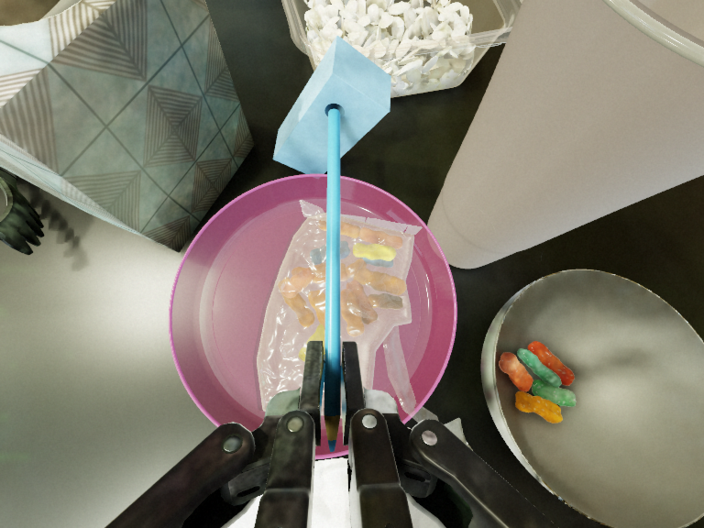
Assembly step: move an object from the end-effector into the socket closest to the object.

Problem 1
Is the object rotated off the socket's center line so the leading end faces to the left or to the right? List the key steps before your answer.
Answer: Leading end at (334, 112)
50 mm back along its center line: (333, 185)
If it were straight, that would be at (325, 184)
The difference has a component of 8.2 px to the right
At about 1.85 px/mm, that's 8.2 / 1.85 = 4.4 mm
Its back end leans asin(4.4 / 50) = 5° that way, so its leading end points to the left
=> Left
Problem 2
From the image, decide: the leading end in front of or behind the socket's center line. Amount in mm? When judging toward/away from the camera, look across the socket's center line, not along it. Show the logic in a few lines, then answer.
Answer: Leading end at (334, 112), socket at (334, 111)
Gap along the axis ≈ 2.9 mm
Pushed straight in, it lands at (334, 108)
Its miss has a component of 2.9 px toward the viewer
Scale that way ≈ 1.33 px/mm
Offset = 2.9 / 1.33 = 2.2 mm
=> 2.2 mm in front
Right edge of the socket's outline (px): (344, 113)
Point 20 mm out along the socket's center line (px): (331, 138)
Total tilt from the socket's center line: 5°
